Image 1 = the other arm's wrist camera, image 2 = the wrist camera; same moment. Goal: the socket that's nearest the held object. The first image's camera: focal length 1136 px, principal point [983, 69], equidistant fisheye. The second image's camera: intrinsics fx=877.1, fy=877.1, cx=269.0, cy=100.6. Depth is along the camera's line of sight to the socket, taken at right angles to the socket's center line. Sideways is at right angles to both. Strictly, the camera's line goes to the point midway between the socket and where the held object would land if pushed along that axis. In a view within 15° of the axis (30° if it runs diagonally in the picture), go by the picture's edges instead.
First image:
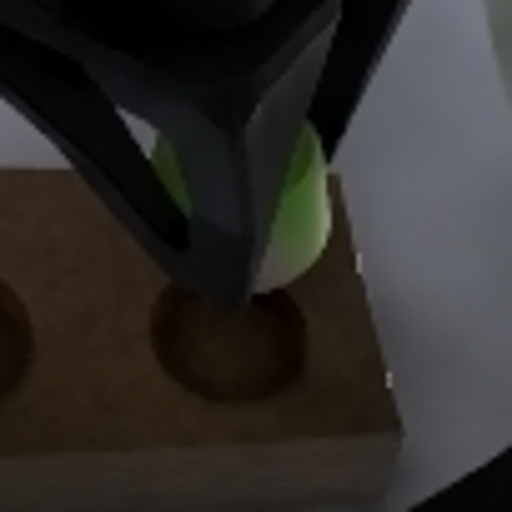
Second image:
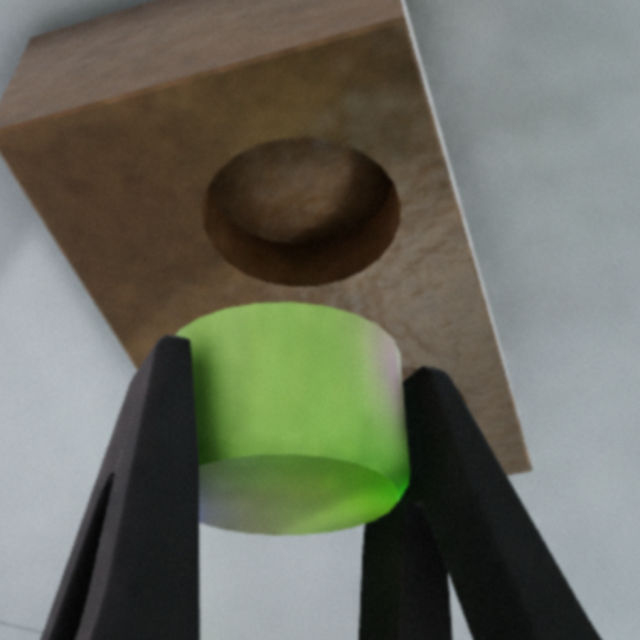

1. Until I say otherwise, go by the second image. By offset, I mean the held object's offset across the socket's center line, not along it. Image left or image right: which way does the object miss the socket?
Image left
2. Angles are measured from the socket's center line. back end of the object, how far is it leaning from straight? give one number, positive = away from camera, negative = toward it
+13°
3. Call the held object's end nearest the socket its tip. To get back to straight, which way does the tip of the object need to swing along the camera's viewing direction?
Away from the camera
